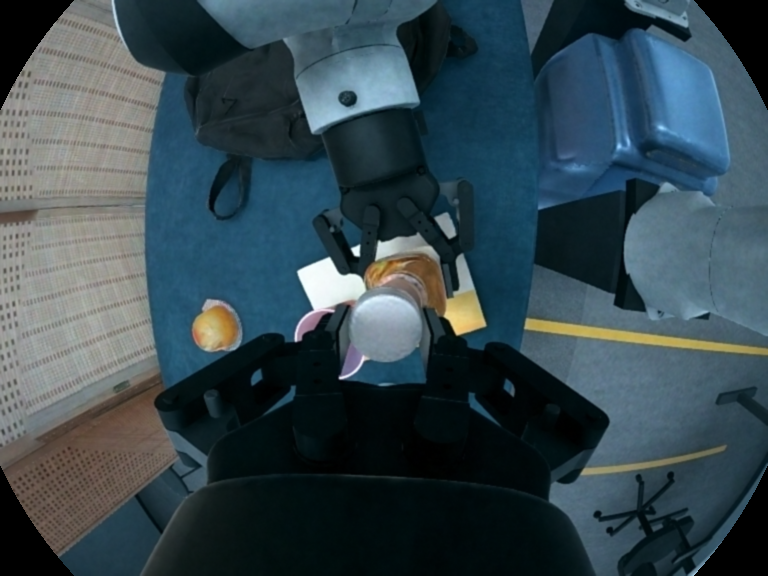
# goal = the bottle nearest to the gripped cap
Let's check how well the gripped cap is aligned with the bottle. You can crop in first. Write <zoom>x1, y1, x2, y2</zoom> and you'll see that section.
<zoom>310, 260, 440, 390</zoom>
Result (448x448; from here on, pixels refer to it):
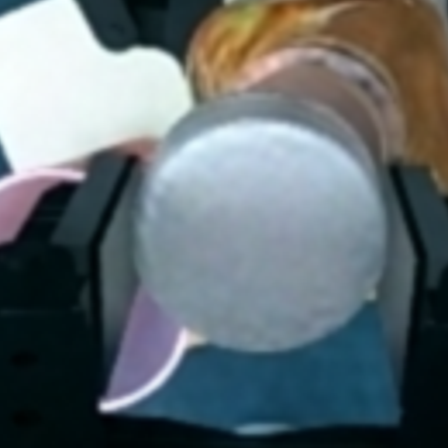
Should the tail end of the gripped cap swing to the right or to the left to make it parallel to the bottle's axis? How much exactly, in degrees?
Left, 11 degrees
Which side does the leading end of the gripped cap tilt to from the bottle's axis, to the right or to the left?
Left
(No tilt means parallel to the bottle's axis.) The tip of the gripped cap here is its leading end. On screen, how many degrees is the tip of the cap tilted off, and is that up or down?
6°, up
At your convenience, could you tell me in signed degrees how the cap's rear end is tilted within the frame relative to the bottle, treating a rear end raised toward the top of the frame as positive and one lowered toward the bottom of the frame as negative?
-6°
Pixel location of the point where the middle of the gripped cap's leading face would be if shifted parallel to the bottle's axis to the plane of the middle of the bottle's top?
(287, 166)
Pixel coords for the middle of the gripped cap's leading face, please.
(261, 200)
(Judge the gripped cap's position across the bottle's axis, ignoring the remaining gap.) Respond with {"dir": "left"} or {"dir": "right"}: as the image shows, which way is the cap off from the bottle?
{"dir": "left"}
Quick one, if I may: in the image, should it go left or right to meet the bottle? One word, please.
right
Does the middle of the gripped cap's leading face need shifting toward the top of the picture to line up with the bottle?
Yes
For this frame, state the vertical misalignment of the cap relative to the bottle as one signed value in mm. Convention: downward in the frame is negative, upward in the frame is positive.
-1.5 mm
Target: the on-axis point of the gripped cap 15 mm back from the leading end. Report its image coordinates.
(259, 238)
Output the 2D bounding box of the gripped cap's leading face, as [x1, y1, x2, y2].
[144, 87, 378, 304]
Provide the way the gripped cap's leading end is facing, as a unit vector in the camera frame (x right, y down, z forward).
[0.02, -0.28, 0.96]
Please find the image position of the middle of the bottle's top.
(297, 158)
